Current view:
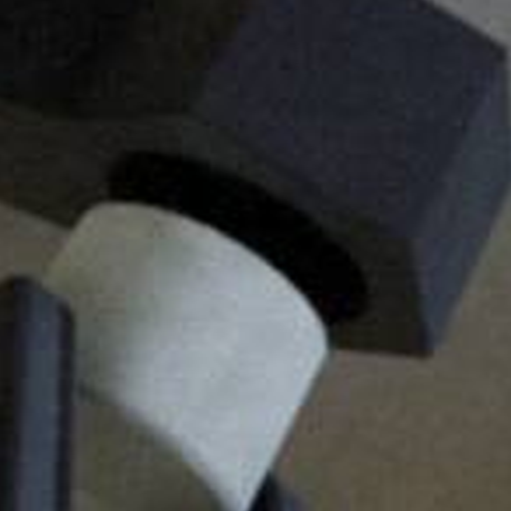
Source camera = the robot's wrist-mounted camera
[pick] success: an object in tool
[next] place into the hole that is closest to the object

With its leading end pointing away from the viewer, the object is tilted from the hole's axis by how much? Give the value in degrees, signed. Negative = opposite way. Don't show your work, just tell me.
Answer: 4
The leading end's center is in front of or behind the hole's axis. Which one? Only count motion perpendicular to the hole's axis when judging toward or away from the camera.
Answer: In front
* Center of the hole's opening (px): (234, 241)
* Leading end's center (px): (199, 291)
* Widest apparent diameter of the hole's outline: 294 px
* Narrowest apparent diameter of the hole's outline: 111 px
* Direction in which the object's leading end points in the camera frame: [0.47, -0.73, 0.49]
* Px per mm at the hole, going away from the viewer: 3.7
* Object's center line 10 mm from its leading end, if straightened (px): (149, 382)
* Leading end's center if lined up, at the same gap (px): (190, 321)
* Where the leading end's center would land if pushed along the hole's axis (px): (244, 208)
